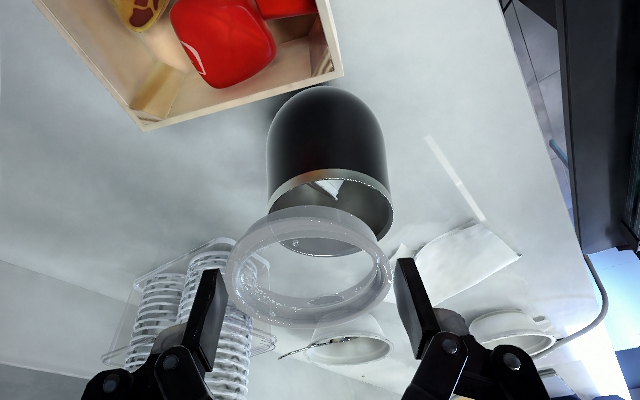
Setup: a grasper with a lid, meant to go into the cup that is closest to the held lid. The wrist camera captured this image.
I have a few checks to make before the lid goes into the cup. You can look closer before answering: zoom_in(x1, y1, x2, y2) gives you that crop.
zoom_in(70, 10, 420, 360)
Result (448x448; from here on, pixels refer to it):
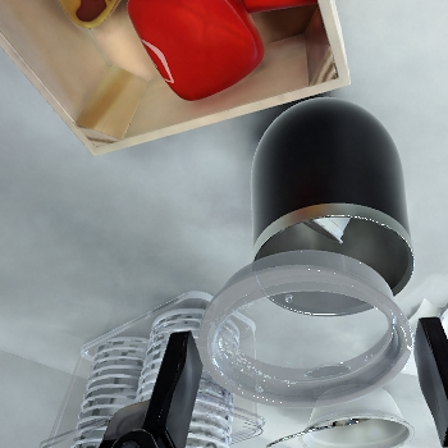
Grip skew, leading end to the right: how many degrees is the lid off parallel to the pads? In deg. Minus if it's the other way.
0
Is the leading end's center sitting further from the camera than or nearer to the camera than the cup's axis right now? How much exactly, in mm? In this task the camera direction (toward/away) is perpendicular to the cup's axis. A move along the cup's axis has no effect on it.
17.2 mm nearer
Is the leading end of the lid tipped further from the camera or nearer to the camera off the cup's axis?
further
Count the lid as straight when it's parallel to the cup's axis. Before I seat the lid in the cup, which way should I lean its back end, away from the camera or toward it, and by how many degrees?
Away from the camera, by 8 degrees.
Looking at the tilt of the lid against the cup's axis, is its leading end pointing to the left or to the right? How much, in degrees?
1° left
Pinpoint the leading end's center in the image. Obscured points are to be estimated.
(307, 317)
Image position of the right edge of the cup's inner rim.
(410, 269)
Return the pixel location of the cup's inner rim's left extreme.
(255, 276)
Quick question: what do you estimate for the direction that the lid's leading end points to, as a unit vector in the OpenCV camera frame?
[-0.04, -0.64, 0.77]
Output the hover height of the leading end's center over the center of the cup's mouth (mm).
35.2
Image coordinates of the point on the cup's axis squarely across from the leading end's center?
(337, 337)
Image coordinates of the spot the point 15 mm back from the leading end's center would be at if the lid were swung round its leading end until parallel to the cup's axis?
(307, 352)
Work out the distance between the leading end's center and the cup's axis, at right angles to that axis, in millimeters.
21.2
